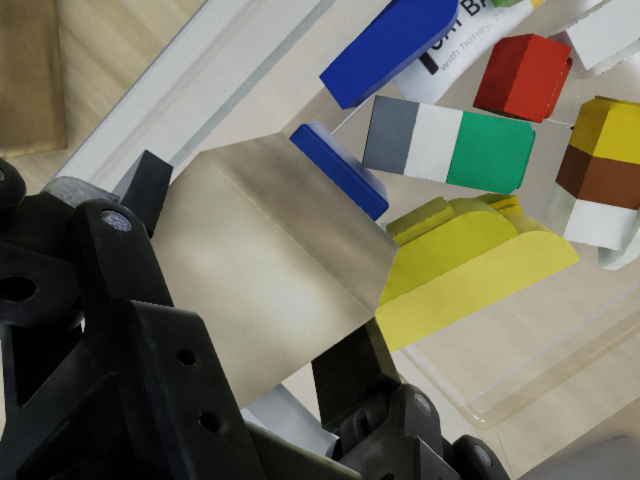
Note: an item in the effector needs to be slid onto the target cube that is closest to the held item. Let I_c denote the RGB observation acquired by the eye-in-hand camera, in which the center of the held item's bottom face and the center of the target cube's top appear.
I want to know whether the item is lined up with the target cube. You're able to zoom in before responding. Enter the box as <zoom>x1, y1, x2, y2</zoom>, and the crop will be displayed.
<zoom>140, 70, 500, 430</zoom>
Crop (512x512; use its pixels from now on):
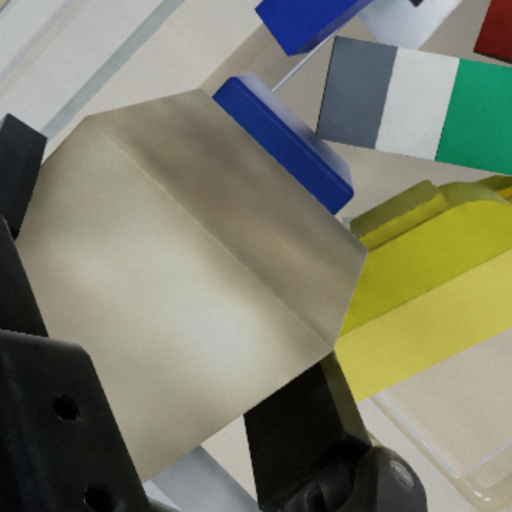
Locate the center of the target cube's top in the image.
(237, 196)
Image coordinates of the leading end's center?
(201, 242)
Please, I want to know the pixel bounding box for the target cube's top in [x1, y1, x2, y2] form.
[121, 74, 356, 308]
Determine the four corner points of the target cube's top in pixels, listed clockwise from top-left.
(232, 74), (356, 194), (241, 308), (121, 197)
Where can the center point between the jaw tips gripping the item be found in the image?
(161, 247)
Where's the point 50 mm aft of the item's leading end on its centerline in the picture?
(105, 338)
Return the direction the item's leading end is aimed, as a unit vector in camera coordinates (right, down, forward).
[0.25, -0.32, 0.91]
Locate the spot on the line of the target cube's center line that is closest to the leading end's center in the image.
(210, 237)
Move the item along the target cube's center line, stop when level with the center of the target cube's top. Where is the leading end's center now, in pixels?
(230, 200)
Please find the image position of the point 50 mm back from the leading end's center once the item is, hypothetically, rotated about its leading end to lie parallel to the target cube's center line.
(148, 320)
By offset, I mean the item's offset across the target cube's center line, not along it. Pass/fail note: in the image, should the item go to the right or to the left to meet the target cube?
To the right
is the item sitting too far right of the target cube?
no
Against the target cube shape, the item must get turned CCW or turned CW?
CCW
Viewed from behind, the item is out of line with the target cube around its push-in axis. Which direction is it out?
Clockwise
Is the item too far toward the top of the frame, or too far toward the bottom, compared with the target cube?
Too far toward the bottom
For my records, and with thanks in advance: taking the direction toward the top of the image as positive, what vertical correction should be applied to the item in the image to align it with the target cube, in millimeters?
+1 mm
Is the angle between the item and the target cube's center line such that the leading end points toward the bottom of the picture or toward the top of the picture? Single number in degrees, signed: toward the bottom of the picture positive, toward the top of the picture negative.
-4
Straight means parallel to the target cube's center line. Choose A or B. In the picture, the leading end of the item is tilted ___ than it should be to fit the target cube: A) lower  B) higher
B
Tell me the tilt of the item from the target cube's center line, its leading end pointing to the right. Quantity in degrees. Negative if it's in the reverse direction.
9
